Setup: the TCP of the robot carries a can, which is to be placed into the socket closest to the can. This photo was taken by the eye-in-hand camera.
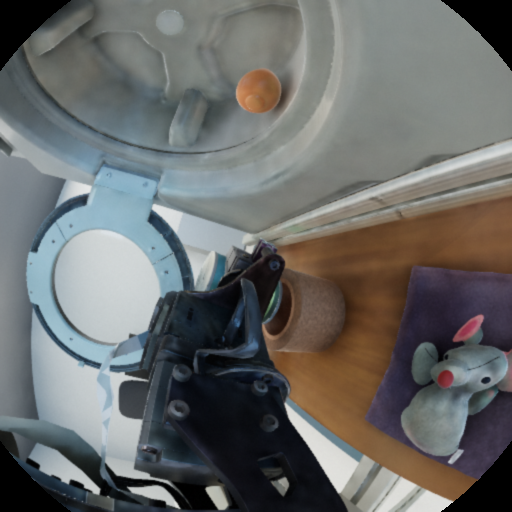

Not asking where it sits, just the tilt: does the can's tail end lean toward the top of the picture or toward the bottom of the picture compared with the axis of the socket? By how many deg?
up, 5°
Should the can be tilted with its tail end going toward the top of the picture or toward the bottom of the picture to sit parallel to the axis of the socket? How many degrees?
down, 5°
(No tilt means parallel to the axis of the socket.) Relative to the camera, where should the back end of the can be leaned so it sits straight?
Away from the camera
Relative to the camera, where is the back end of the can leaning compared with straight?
Toward the camera
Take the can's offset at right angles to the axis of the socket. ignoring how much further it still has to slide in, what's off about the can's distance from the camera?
it's too far
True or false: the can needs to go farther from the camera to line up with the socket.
False
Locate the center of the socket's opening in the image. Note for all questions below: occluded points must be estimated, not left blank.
(276, 308)
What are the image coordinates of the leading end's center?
(267, 299)
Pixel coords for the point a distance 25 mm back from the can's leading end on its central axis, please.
(241, 291)
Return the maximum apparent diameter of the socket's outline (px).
54 px
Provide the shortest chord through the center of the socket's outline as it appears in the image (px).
27 px
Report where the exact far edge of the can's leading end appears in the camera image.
(255, 297)
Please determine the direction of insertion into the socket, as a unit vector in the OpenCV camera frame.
[0.90, 0.26, 0.36]
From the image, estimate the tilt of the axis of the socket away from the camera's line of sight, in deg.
60°
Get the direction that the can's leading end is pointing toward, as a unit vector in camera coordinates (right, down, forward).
[0.85, 0.36, 0.39]
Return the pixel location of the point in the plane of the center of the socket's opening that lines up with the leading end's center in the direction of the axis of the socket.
(273, 301)
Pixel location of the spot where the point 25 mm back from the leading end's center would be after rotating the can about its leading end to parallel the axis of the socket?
(239, 293)
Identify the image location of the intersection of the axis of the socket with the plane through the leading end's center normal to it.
(269, 307)
